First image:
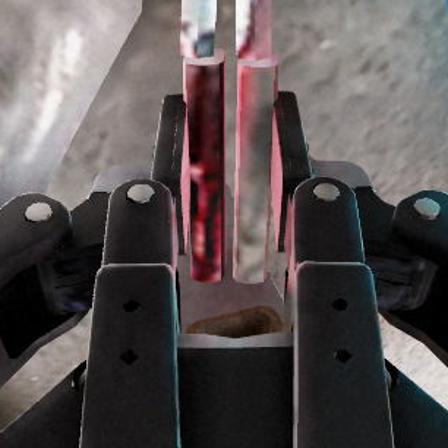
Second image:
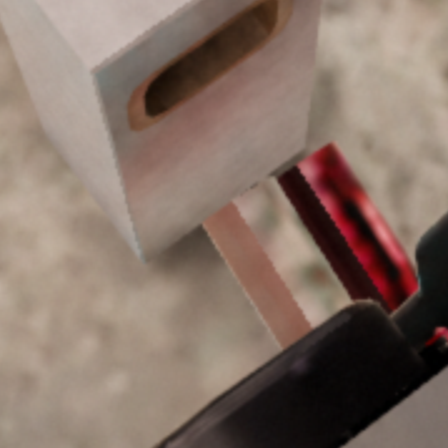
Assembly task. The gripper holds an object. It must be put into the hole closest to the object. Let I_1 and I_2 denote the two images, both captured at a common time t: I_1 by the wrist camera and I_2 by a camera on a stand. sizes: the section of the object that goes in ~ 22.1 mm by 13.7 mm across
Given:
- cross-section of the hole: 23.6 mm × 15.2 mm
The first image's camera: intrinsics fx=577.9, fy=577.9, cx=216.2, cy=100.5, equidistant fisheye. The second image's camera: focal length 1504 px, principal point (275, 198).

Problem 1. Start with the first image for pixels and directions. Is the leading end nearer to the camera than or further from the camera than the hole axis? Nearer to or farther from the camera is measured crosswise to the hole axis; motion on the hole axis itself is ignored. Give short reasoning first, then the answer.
The first image: leading end at (229, 268), hole at (237, 338)
The second image: leading end at (267, 181), hole at (211, 58)
Let g be the gap along the axis, d the offset away from the first image's camera, and s the offset to the right in the first image
s ≈ -2.8 mm
In the first image it looks 20.2 mm out along the axis: 0.54 g + 0.84 d + 0.01 s = 20.2
In the second image it looks 19.0 mm out along the axis: 0.95 g + 0.26 d - 0.16 s = 19.0
Solving: g = 15.7 mm, d = 14.0 mm
Final answer: further
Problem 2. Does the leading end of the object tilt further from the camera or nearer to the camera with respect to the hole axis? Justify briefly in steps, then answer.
Leading end at (229, 268)
50 mm back along its center line: (231, 108)
If it were straight, that would be at (231, 130)
The difference has a component of 25.1 px further from the camera
At about 2.4 px/mm, that's 25.1 / 2.4 = 10.5 mm
Its rear end leans asin(10.5 / 50) = 12° that way, so its leading end points nearer to the camera
Final answer: nearer
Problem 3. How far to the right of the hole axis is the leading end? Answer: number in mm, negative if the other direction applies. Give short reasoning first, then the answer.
Leading end at (229, 268), hole at (237, 338)
Gap along the axis ≈ 15.6 mm
Pushed straight in, it lands at (228, 300)
Its miss has a component of 9.3 px to the left
Scale that way ≈ 3.33 px/mm
Offset = 9.3 / 3.33 = 2.8 mm
Final answer: -2.8
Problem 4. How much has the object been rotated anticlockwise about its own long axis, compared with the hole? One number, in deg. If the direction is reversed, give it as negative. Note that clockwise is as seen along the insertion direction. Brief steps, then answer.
Across its leading end, its midline runs from (191, 267) to (266, 269)
Matched to the hole, that would run from (193, 275) to (264, 262)
So it's rolled about 18° clockwise
Final answer: -18
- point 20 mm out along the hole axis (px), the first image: (238, 298)
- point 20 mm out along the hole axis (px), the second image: (298, 167)
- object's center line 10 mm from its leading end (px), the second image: (304, 238)
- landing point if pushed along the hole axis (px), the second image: (204, 100)
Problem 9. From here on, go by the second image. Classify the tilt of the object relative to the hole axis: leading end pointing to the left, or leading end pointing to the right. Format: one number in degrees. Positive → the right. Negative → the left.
+6
